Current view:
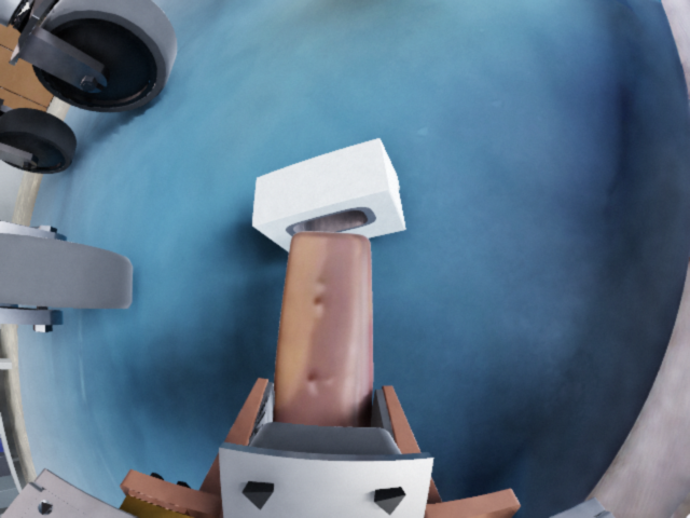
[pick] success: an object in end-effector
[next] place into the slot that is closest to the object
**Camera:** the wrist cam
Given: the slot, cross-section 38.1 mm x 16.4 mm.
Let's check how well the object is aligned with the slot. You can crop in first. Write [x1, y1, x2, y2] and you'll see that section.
[70, 80, 490, 500]
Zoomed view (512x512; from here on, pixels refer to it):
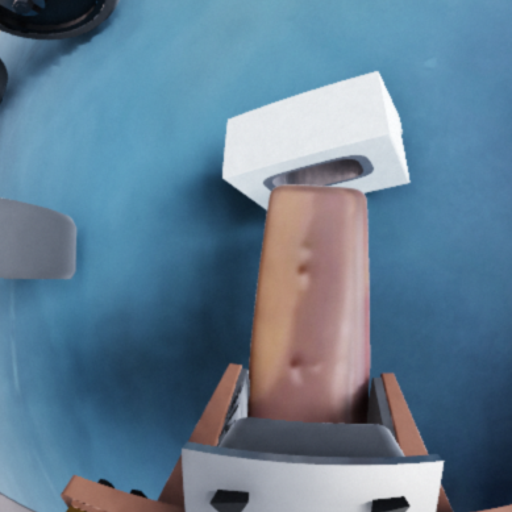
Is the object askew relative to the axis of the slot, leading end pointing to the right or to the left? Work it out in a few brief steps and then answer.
Leading end at (318, 188)
50 mm back along its center line: (311, 327)
If it were straight, that would be at (327, 326)
The difference has a component of 16.9 px to the left
At about 2.99 px/mm, that's 16.9 / 2.99 = 5.7 mm
Its rear end leans asin(5.7 / 50) = 7° that way, so its leading end points to the right
Answer: Right
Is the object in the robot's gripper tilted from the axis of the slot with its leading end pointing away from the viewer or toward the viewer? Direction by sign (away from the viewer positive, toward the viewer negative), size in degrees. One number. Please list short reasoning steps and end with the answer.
If it were straight, the object would be seen about 63° from end-on
It's seen about 70° from end-on
Its rear end leans 70 - 63 = 7° away from the viewer, so its leading end points toward the viewer
Answer: -7
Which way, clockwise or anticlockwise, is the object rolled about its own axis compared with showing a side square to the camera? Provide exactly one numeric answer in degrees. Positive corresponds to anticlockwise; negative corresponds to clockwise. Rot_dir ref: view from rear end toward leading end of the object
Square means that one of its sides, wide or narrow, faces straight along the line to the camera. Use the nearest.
1
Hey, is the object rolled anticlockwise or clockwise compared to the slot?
Clockwise
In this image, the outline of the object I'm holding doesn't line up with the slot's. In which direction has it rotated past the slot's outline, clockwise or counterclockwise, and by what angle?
Clockwise, 23°.
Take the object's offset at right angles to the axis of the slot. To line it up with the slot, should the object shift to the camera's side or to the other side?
the other side
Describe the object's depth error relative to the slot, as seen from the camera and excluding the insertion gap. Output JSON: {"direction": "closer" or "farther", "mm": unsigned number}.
{"direction": "closer", "mm": 11.2}
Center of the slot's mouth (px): (317, 176)
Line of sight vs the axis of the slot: 61 deg
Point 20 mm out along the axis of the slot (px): (319, 221)
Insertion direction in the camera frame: [-0.07, -0.92, 0.38]
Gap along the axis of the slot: 11.5 mm
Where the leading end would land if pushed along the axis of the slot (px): (317, 162)
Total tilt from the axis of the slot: 10 deg
